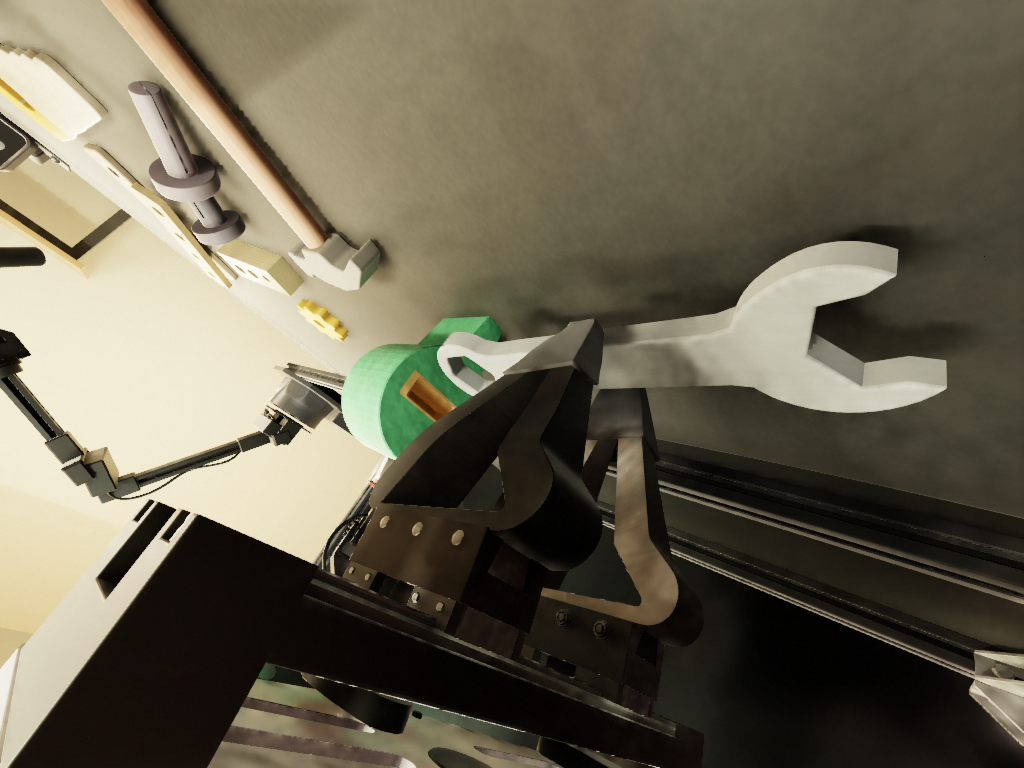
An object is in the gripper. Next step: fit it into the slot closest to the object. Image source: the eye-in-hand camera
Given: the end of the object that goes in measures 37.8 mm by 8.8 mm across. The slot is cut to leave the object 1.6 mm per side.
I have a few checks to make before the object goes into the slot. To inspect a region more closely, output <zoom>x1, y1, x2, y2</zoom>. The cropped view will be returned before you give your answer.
<zoom>340, 120, 780, 560</zoom>
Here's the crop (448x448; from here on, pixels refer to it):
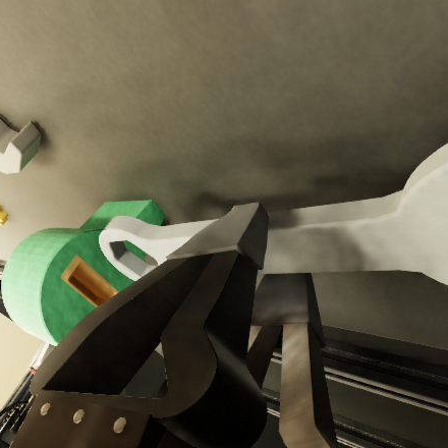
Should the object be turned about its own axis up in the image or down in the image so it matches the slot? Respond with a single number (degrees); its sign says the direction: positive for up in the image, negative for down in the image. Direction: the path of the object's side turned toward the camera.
-5
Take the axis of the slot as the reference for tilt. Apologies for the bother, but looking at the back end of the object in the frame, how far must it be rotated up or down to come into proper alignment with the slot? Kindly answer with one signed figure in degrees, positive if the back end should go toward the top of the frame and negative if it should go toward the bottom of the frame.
-7°
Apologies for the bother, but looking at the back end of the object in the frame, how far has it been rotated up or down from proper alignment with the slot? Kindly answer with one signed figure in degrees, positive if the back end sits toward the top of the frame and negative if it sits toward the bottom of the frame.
+7°
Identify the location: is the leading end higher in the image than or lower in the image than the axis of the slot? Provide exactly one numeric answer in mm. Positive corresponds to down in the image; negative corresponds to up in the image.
-19.7
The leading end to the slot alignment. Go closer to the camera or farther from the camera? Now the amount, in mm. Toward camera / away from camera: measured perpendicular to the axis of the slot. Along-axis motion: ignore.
farther, 10.8 mm
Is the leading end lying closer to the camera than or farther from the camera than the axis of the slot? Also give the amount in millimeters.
closer, 10.8 mm
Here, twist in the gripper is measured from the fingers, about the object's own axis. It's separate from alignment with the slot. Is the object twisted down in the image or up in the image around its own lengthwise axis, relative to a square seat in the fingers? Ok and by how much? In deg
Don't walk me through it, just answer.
up, 5°
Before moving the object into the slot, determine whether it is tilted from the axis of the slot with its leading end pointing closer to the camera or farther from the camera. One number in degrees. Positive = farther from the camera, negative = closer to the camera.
0
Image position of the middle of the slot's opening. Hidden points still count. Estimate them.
(100, 293)
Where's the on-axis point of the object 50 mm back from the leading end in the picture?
(190, 250)
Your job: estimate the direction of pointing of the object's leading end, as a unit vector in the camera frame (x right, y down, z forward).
[-0.69, 0.02, 0.73]
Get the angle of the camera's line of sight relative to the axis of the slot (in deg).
33°
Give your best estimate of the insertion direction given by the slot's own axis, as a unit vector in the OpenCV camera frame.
[-0.67, -0.09, 0.74]
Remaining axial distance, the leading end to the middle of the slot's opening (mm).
22.3 mm
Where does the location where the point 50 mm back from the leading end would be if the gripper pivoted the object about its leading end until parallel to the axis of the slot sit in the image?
(188, 264)
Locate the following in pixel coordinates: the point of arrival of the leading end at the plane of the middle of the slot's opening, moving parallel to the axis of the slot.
(90, 253)
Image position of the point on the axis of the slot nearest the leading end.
(125, 300)
